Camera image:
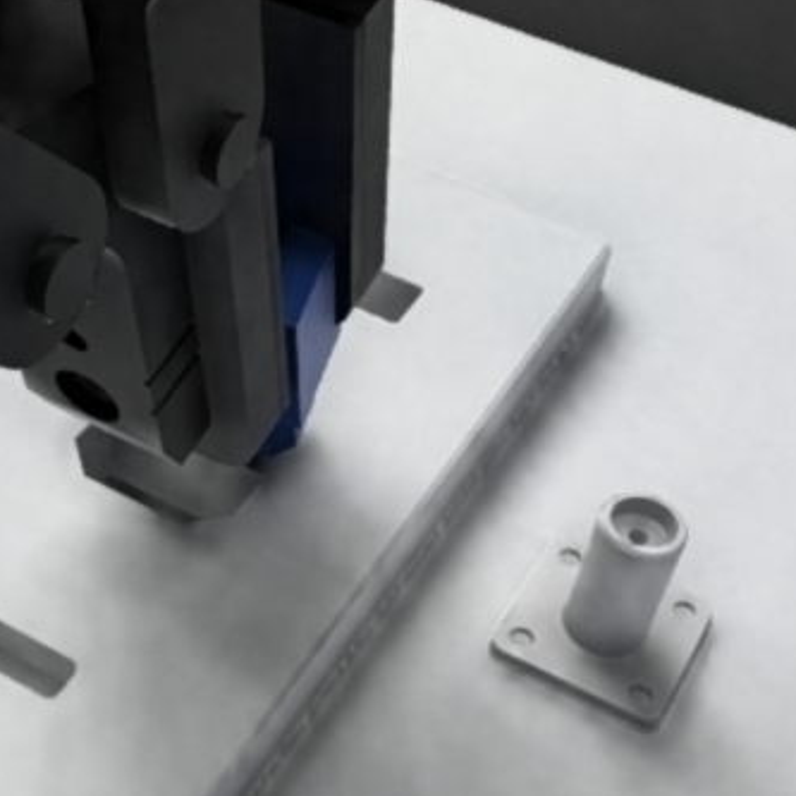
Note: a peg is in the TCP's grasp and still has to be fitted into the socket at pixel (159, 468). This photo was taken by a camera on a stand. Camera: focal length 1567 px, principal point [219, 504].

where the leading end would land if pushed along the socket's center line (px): [225, 421]
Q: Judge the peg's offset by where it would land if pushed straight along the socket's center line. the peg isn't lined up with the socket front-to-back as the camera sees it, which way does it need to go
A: forward, toward the camera
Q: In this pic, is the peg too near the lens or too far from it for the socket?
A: Too far
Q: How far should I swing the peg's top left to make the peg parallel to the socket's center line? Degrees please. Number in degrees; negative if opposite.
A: -7
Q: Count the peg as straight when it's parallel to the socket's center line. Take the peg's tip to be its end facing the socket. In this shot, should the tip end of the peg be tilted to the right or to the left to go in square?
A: It should be tilted to the left.
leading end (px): [225, 410]
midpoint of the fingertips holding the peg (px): [215, 287]
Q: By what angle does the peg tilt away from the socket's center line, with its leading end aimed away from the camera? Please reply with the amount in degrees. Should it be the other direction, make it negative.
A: 12
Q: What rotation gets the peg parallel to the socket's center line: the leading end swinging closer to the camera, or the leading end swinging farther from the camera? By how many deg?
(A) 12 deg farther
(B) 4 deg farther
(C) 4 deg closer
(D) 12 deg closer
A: D
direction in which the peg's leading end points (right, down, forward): [0.07, 0.52, 0.85]
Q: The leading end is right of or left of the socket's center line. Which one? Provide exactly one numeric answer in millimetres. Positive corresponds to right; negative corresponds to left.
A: 6.3
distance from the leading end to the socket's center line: 9.7 mm
